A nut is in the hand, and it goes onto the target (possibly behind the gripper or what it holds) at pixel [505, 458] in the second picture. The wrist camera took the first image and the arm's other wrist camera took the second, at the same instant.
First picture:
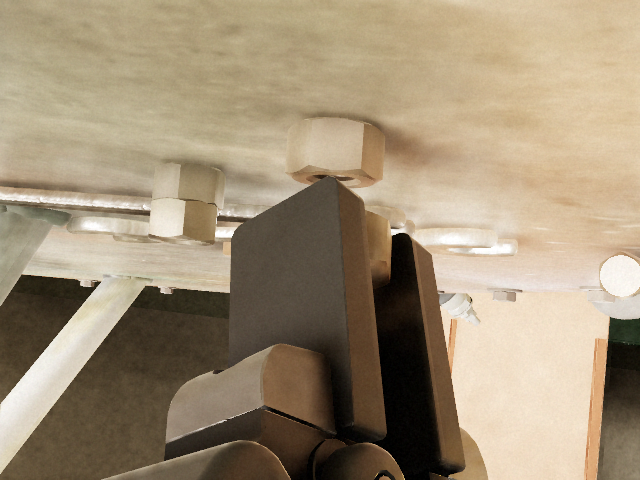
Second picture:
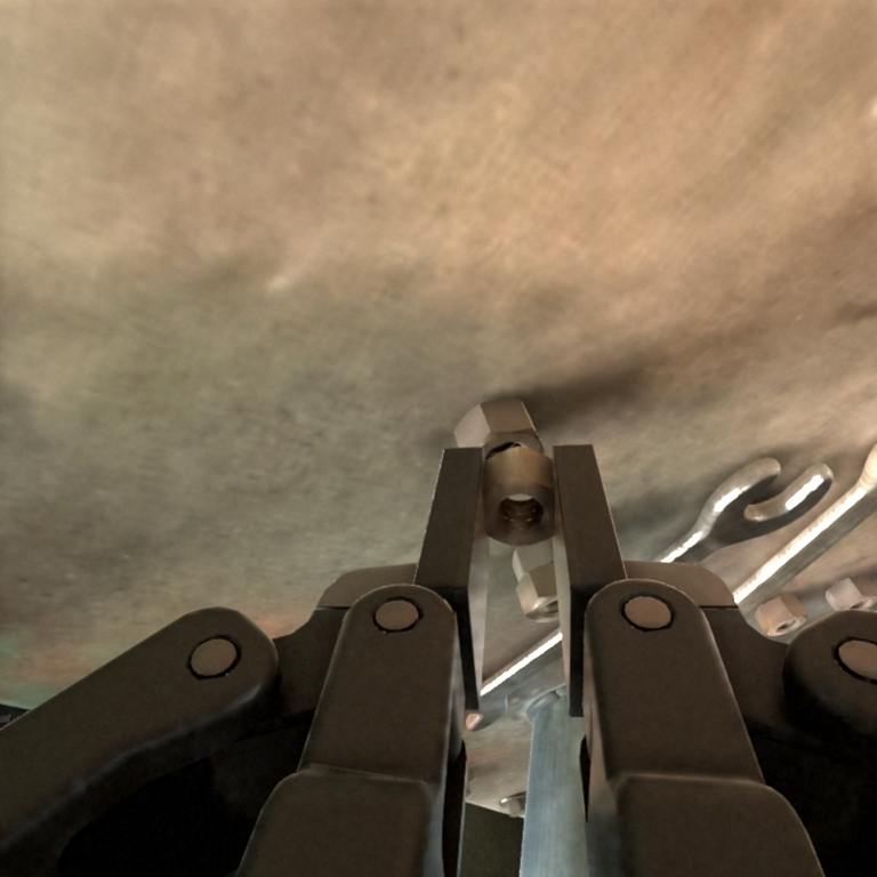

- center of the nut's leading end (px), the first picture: (346, 229)
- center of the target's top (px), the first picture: (333, 180)
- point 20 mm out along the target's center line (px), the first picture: (324, 301)
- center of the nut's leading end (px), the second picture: (519, 481)
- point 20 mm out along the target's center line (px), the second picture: (541, 547)
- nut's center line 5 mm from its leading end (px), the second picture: (519, 500)
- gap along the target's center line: 8 mm
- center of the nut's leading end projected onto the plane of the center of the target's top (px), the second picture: (505, 446)
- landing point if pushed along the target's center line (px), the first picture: (349, 178)
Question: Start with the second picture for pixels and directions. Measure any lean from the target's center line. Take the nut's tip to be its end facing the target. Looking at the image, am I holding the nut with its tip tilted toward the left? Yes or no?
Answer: No
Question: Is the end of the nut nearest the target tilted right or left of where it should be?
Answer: right
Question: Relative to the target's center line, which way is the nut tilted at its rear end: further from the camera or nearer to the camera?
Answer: nearer
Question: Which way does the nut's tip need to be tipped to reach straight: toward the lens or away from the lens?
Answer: Toward the lens, by 18°.
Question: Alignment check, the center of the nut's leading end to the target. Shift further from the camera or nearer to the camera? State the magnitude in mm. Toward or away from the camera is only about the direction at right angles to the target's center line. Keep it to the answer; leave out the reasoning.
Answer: further, 3 mm
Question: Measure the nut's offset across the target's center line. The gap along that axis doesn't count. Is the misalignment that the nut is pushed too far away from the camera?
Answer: No
